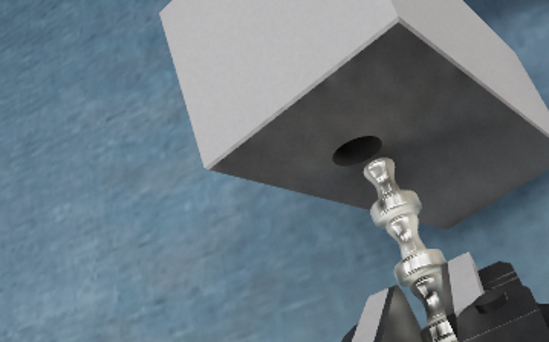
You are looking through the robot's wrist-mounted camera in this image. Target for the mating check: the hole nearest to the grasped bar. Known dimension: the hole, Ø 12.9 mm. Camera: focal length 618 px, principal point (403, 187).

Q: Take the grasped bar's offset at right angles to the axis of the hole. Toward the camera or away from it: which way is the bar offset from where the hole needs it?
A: Away
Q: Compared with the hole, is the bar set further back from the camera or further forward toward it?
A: Further back
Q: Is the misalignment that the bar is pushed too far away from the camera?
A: Yes
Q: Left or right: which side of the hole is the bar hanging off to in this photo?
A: right
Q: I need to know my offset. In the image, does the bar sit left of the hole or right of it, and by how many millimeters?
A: Right of it, 3.3 mm
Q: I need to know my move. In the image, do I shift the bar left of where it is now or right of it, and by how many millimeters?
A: Left of it, 3.3 mm
